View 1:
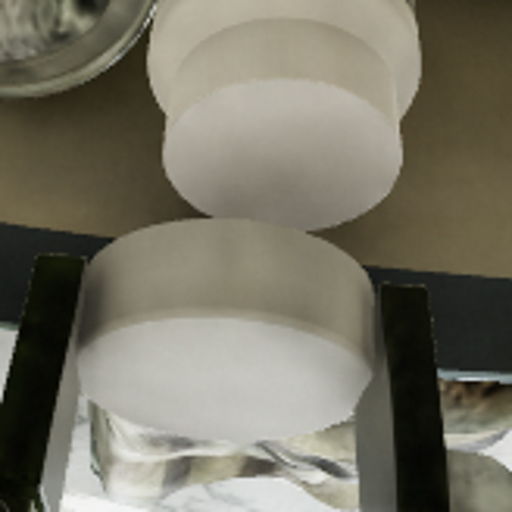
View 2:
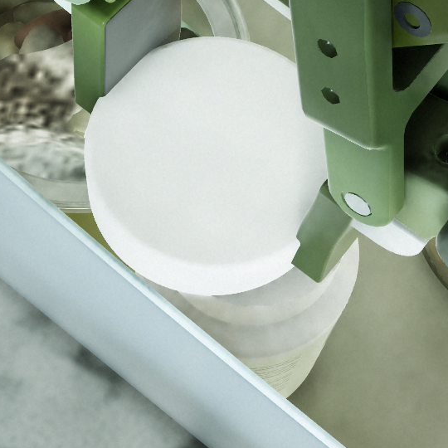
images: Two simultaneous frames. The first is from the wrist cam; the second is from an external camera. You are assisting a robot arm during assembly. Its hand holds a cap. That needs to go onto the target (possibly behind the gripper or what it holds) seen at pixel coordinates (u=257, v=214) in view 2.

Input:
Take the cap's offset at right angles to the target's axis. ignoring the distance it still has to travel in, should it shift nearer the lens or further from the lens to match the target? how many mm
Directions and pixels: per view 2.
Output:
further from the lens, 3.7 mm

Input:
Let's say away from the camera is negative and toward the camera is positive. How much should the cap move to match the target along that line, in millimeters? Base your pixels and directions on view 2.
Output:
-3.7 mm

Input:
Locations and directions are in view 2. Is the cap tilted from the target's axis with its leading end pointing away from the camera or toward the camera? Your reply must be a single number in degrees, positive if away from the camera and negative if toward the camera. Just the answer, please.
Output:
+1

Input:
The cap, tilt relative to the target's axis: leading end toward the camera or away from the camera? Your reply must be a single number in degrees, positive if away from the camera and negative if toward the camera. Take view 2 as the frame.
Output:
+1

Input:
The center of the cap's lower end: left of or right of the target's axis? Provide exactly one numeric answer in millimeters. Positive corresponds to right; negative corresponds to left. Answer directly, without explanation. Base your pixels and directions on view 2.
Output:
-10.3
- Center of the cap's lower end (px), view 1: (227, 301)
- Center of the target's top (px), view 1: (282, 164)
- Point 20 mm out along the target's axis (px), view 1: (279, 262)
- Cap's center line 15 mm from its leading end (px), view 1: (221, 385)
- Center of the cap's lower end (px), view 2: (212, 179)
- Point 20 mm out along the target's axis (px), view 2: (266, 178)
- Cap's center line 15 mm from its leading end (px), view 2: (217, 148)
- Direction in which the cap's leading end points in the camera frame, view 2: [-0.18, 0.40, 0.90]
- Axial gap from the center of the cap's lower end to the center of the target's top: 23.1 mm
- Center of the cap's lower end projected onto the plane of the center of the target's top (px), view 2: (207, 221)
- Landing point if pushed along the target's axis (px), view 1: (235, 189)

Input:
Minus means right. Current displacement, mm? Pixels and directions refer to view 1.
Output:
7.9 mm

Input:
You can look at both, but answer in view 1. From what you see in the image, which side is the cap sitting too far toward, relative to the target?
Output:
The left
